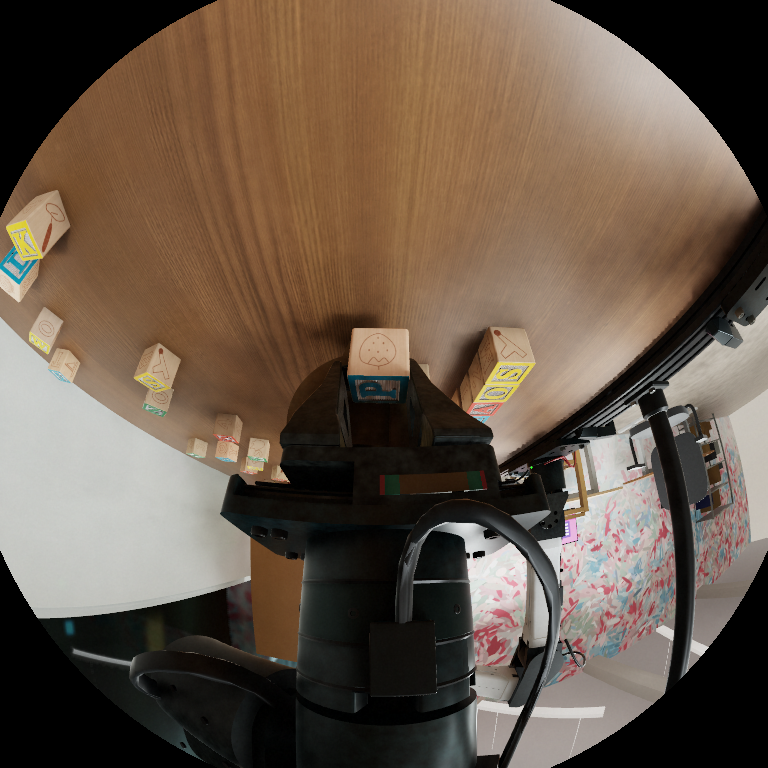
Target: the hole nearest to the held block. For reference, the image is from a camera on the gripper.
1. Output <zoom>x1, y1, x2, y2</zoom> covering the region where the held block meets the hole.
<zoom>260, 300, 450, 490</zoom>
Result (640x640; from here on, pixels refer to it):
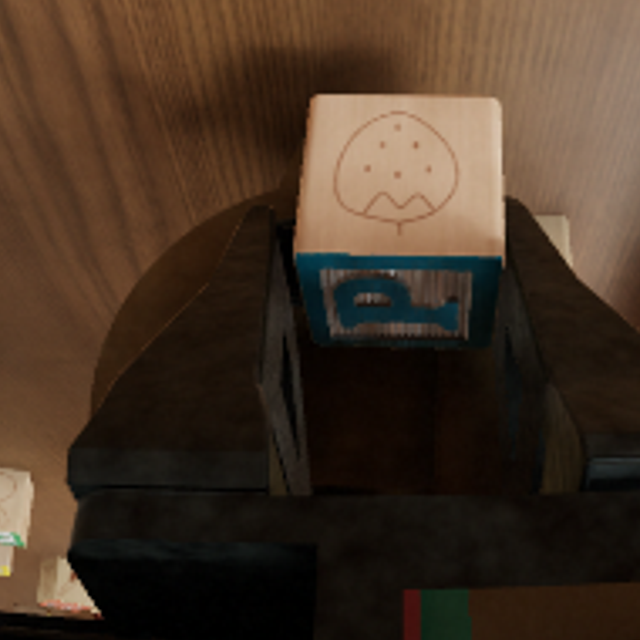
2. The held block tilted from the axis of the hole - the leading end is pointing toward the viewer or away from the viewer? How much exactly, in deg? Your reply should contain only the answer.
Toward, 1 degree
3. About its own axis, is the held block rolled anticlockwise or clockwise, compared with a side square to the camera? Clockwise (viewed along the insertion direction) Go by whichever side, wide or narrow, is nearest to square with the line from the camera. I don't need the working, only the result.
Clockwise
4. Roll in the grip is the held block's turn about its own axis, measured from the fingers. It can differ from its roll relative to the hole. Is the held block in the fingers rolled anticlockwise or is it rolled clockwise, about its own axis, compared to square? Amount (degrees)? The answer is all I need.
Clockwise, 2 degrees
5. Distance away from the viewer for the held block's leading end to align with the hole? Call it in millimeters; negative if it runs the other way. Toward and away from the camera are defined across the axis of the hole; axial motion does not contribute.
-18.0
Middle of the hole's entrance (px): (338, 391)
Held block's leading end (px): (404, 271)
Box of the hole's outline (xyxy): [232, 303, 437, 488]
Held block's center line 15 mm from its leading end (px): (403, 224)
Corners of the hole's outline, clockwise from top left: (250, 303), (437, 305), (436, 488), (232, 482)
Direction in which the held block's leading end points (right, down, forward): [0.01, 0.50, 0.87]
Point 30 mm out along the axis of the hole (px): (321, 313)
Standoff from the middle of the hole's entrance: 7.5 mm
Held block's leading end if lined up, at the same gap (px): (334, 374)
